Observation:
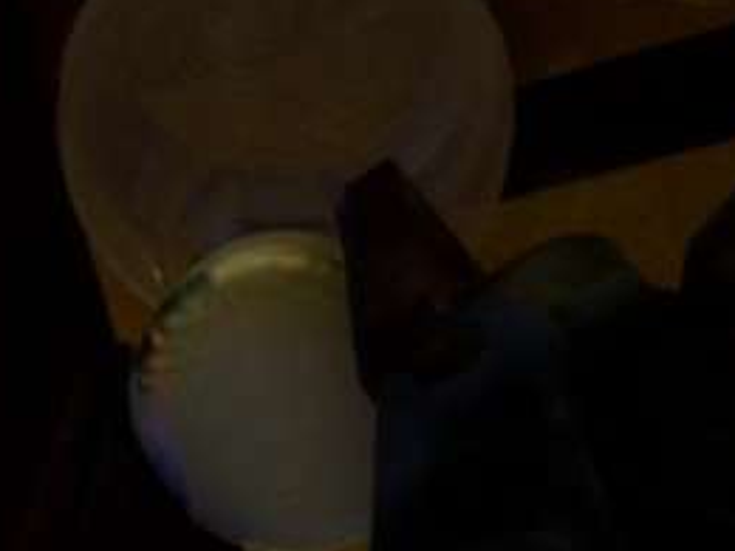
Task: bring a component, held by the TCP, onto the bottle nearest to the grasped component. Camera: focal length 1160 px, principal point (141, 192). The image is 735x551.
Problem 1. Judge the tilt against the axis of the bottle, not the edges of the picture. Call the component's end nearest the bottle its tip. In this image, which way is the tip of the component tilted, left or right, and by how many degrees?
Right, 8 degrees
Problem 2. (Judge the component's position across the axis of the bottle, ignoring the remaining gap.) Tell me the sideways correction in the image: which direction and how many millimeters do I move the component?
Left, 1.7 mm
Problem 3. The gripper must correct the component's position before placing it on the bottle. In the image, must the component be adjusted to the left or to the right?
To the left
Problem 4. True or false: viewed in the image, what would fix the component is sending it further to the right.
False
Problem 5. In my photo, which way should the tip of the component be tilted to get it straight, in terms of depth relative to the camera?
Toward the camera
